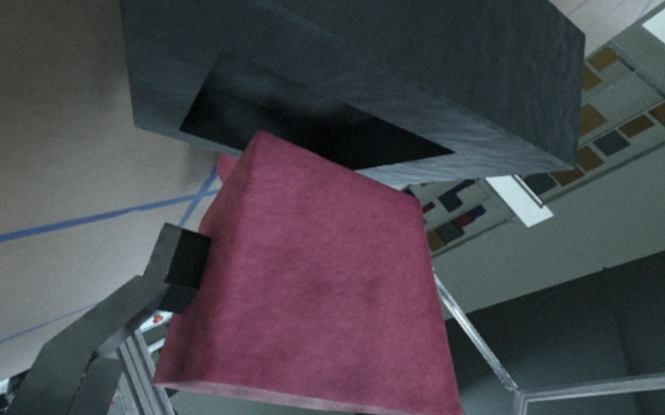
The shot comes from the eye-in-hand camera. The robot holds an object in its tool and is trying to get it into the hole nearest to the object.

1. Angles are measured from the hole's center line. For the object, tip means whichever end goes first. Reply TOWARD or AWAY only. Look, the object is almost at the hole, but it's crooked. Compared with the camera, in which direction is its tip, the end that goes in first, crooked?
AWAY
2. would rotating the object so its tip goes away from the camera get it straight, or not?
no
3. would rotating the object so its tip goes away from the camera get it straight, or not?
no
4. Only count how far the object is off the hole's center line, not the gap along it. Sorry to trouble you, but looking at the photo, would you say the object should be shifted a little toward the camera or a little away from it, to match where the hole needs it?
toward
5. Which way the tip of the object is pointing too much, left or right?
It points too much to the left.
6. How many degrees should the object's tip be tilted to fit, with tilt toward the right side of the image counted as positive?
4°
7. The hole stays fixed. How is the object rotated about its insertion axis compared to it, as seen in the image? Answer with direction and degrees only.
counterclockwise 3 degrees
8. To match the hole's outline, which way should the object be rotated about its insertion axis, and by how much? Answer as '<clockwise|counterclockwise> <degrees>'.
clockwise 3
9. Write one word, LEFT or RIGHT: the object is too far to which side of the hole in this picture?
RIGHT
